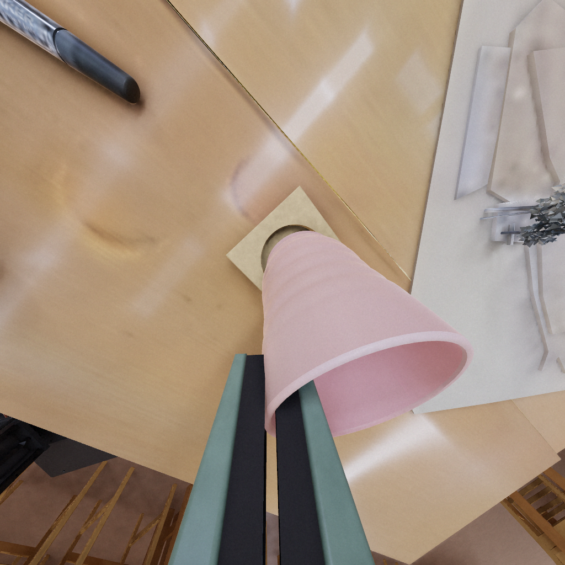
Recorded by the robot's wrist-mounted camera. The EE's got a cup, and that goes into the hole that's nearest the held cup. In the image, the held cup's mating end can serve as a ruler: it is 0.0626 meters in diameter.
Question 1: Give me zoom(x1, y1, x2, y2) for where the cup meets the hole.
zoom(150, 130, 460, 440)
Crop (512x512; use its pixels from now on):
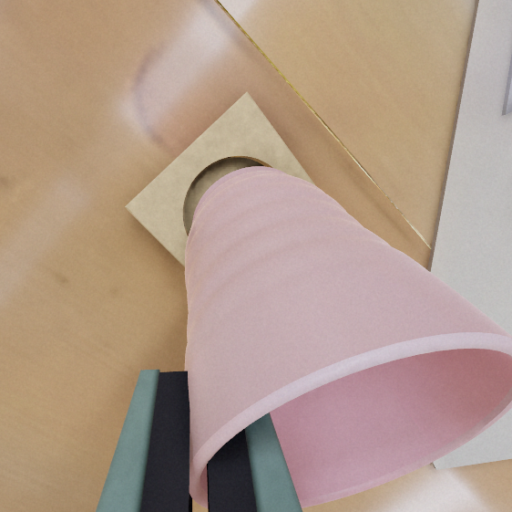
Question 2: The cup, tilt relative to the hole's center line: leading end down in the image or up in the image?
Up
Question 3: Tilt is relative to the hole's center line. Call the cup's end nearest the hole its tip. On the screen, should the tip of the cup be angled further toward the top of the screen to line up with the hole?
No
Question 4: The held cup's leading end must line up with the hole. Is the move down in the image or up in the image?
Up
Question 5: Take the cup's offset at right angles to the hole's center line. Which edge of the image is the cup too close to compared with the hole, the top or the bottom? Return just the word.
bottom
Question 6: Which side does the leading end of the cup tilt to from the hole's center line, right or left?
Left
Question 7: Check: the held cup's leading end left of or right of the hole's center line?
Right
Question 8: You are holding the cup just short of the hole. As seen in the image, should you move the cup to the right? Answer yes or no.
No
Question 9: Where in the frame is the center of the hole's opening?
[238, 214]
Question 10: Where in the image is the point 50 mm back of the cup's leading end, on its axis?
[285, 287]
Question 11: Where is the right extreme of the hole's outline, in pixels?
[292, 213]
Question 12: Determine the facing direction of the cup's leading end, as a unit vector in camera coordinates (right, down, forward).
[-0.18, -0.57, 0.80]
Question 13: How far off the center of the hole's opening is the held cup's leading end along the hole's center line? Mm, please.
Unclear when looking along the axis: roughly 9 to 26 mm. A look from the side would help.
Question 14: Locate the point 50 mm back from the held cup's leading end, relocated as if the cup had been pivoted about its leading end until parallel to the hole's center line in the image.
[281, 246]
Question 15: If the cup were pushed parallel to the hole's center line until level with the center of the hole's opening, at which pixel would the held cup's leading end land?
[242, 217]
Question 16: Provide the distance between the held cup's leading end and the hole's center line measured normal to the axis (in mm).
3 mm
